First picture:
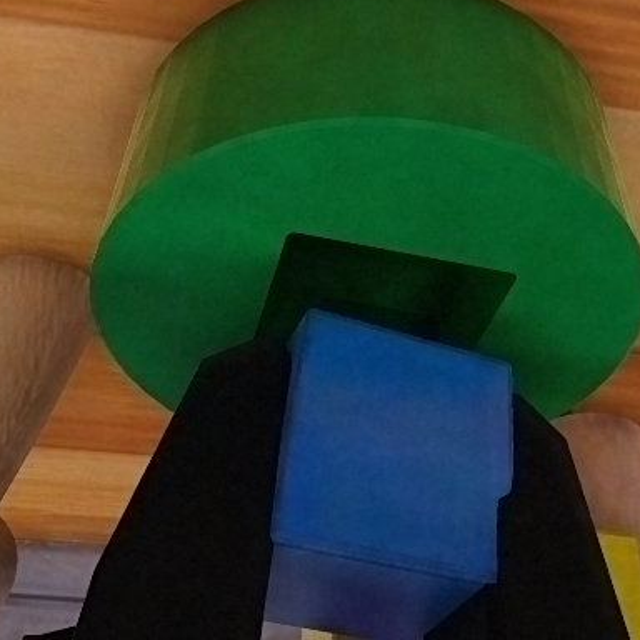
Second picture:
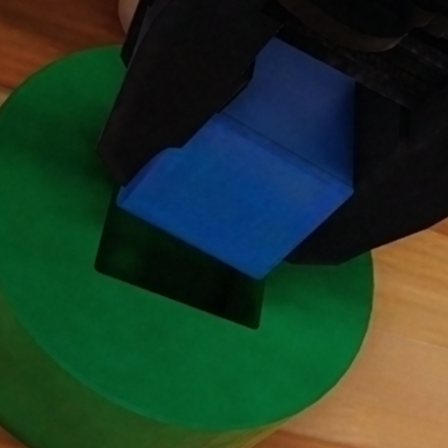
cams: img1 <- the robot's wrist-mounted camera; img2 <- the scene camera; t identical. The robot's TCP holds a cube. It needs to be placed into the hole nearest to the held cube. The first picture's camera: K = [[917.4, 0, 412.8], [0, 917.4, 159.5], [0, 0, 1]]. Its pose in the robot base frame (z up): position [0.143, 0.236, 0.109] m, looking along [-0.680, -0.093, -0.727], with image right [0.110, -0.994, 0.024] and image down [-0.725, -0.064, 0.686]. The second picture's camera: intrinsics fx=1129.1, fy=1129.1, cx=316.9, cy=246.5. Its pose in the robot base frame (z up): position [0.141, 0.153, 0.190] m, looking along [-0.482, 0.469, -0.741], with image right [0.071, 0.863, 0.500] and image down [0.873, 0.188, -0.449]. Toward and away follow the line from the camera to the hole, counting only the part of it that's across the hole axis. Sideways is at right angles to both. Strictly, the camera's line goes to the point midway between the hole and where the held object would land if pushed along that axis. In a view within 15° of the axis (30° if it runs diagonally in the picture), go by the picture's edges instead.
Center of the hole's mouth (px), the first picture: [372, 328]
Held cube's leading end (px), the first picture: [372, 384]
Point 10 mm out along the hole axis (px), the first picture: [371, 389]
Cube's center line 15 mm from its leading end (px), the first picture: [361, 488]
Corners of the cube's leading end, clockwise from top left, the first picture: [309, 302], [514, 360], [422, 449], [245, 405]
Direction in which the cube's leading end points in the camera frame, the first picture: [0.06, -0.74, 0.67]
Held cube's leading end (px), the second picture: [204, 183]
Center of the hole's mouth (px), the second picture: [193, 222]
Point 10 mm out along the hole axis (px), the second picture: [217, 195]
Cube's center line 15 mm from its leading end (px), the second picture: [248, 134]
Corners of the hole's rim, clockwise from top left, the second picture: [130, 118], [280, 181], [258, 331], [92, 270]
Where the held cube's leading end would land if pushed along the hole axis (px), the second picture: [190, 199]
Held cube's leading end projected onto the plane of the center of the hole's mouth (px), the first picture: [372, 348]
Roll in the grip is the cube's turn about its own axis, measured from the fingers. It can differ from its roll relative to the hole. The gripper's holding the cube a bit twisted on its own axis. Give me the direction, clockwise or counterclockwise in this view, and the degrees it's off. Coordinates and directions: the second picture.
Clockwise, 6°
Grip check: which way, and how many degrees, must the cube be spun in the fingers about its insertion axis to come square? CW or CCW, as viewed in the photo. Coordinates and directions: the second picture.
CCW 6°
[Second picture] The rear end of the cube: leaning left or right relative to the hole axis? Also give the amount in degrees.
1° right
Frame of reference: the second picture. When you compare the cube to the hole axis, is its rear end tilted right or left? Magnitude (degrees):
1° right
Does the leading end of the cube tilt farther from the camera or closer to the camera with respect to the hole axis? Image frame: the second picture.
Closer
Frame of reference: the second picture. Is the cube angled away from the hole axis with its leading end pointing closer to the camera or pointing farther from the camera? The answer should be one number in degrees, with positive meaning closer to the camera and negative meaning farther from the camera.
6
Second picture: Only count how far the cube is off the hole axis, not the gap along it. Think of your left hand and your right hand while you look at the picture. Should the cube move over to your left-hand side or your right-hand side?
It should move over to the right-hand side.
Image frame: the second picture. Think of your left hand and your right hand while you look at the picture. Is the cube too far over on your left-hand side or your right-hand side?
It's too far over on the left-hand side.
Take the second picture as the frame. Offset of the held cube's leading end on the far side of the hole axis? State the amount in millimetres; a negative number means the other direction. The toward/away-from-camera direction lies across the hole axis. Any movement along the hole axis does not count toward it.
3.7
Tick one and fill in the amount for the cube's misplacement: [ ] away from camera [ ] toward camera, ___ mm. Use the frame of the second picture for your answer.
Away from camera, 3.7 mm
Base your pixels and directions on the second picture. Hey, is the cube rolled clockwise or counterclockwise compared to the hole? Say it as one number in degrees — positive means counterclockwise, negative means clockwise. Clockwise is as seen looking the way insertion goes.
-6
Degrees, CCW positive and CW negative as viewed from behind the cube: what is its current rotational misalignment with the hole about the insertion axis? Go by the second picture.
-6°
